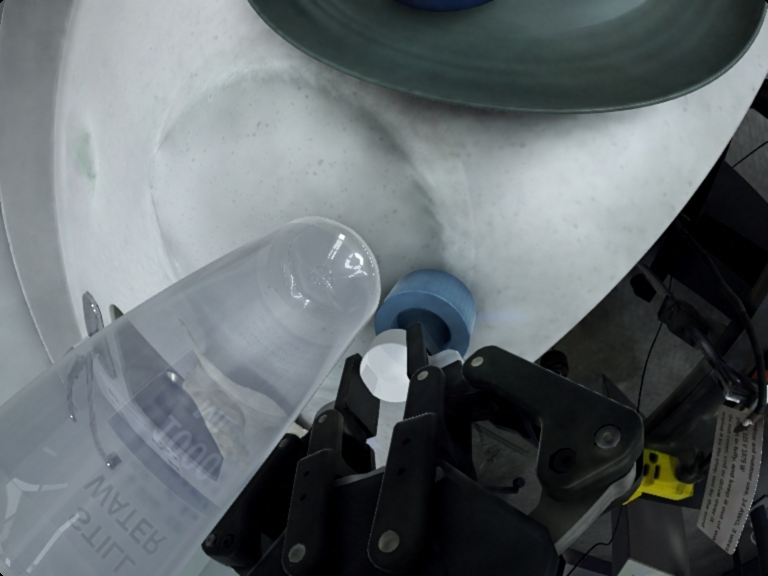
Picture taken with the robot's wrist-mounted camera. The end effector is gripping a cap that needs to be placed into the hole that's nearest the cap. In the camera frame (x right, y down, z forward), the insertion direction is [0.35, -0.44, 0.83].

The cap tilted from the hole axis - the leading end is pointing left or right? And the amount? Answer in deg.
5° left
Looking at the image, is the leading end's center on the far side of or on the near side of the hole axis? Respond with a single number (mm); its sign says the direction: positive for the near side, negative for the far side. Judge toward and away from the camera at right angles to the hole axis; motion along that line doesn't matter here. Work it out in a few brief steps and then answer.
Leading end at (397, 357), hole at (420, 335)
Gap along the axis ≈ 9.4 mm
Pushed straight in, it lands at (403, 346)
Its miss has a component of 17.1 px to the far side
Scale that way ≈ 1.57 px/mm
Offset = 17.1 / 1.57 = 10.9 mm
So: -10.9
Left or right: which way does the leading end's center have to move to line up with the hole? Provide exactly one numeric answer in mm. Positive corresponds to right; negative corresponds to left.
4.9
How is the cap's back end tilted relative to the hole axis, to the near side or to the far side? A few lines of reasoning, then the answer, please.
Leading end at (397, 357)
10 mm back along its center line: (395, 366)
If it were straight, that would be at (390, 370)
The difference has a component of 4.8 px to the near side
At about 1.55 px/mm, that's 4.8 / 1.55 = 3.1 mm
Its back end leans asin(3.1 / 10) = 18° that way, so its leading end points to the far side
So: Near side
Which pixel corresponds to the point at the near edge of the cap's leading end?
(409, 331)
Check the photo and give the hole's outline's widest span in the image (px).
63
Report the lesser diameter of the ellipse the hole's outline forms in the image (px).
50
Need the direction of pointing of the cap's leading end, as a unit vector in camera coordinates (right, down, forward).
[0.16, -0.20, 0.97]
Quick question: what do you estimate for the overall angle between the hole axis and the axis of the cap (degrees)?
19
